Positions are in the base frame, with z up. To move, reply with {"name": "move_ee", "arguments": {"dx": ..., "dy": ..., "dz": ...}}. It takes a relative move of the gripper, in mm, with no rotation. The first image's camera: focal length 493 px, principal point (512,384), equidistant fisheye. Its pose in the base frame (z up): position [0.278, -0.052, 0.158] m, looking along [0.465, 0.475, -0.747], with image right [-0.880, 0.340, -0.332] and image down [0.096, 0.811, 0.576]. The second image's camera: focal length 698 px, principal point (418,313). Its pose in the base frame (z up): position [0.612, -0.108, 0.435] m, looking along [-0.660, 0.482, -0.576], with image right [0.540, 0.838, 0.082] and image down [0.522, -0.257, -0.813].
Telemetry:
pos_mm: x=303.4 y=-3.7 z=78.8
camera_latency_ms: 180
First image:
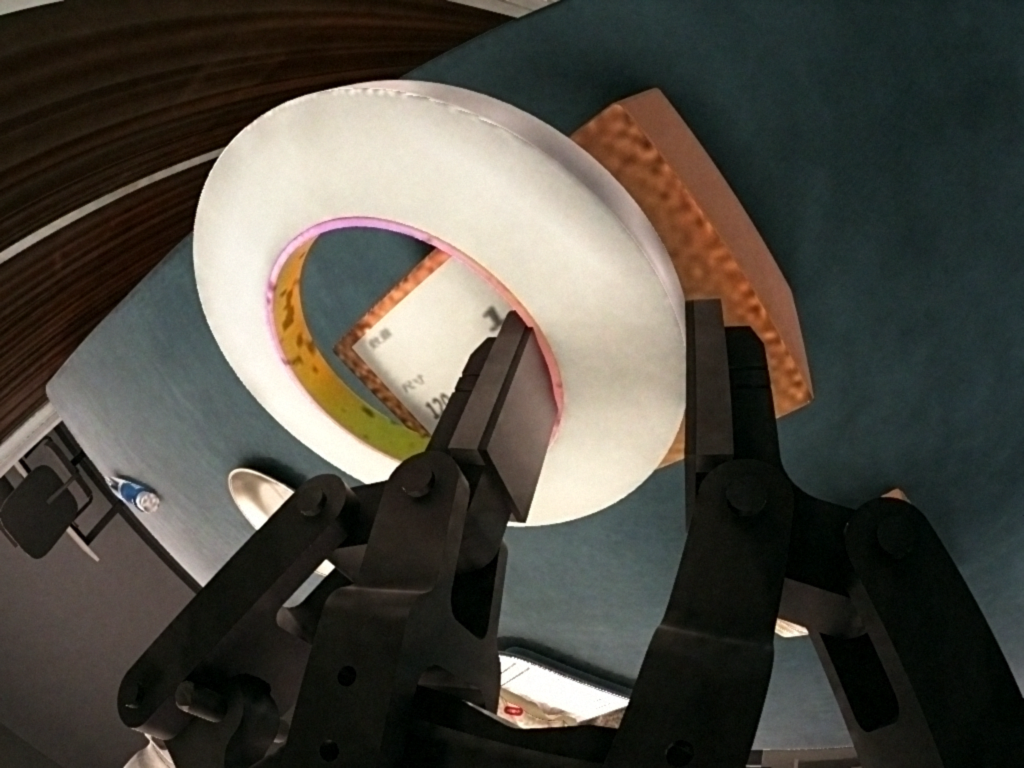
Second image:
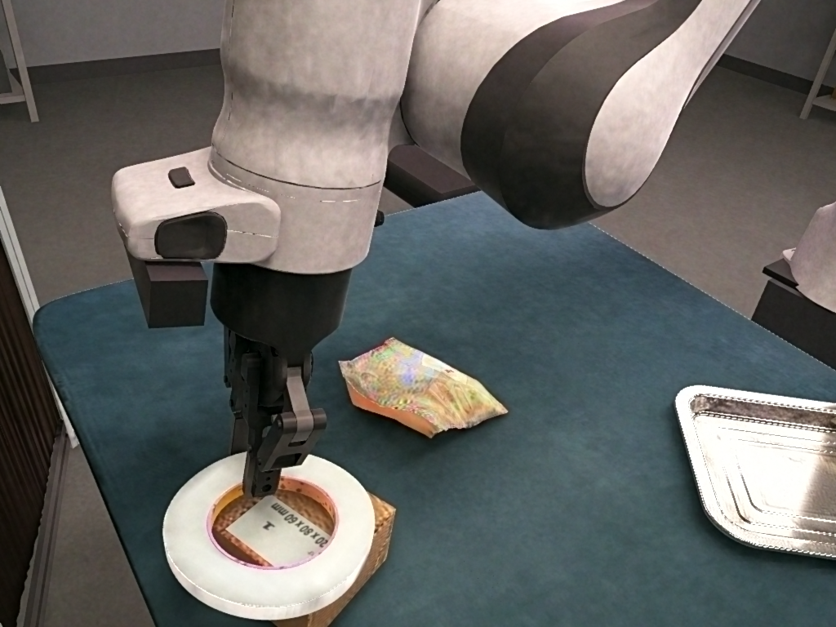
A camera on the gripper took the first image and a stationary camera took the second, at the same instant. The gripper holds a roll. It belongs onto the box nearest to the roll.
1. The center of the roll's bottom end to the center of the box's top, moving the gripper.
{"name": "move_ee", "arguments": {"dx": -20.8, "dy": 19.0, "dz": -11.8}}
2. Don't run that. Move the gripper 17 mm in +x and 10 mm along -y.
{"name": "move_ee", "arguments": {"dx": 17.0, "dy": -10.0, "dz": 0.0}}
